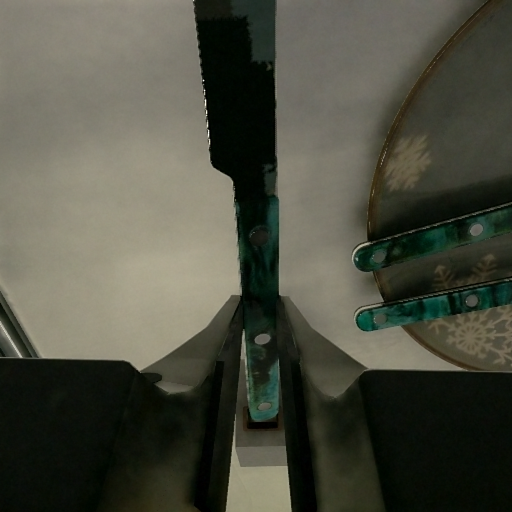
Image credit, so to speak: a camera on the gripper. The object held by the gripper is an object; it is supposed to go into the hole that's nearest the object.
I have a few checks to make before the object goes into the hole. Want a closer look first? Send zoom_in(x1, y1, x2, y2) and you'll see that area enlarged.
zoom_in(220, 340, 320, 440)
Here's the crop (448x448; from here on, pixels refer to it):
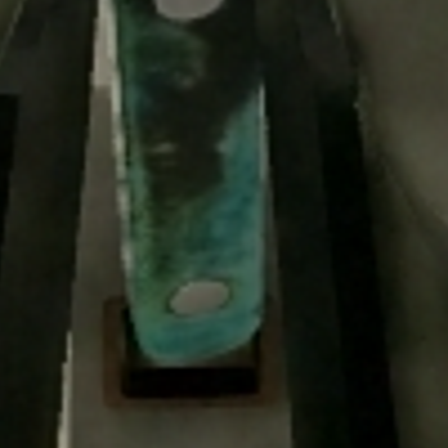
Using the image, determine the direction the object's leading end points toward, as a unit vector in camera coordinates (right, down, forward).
[0.03, 0.77, 0.64]
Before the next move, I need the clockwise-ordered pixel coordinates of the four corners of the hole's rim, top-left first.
(118, 306), (259, 302), (263, 395), (118, 399)
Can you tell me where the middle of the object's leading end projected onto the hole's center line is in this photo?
(189, 347)
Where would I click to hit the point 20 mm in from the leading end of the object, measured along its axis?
(190, 222)
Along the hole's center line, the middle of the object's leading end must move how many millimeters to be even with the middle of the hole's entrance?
1 mm
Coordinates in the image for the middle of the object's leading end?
(194, 330)
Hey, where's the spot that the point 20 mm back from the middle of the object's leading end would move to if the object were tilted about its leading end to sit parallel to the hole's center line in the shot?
(191, 267)
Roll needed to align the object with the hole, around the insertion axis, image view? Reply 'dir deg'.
cw 11
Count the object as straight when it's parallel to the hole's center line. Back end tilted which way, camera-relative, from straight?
Away from the camera.
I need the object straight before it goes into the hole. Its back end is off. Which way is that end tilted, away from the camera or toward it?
Away from the camera.
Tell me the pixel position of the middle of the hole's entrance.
(190, 350)
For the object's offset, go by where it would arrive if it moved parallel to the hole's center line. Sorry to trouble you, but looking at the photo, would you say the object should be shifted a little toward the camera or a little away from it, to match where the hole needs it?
toward
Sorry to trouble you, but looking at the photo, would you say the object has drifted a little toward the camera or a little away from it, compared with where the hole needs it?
away
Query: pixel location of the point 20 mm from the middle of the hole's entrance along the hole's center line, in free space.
(187, 289)
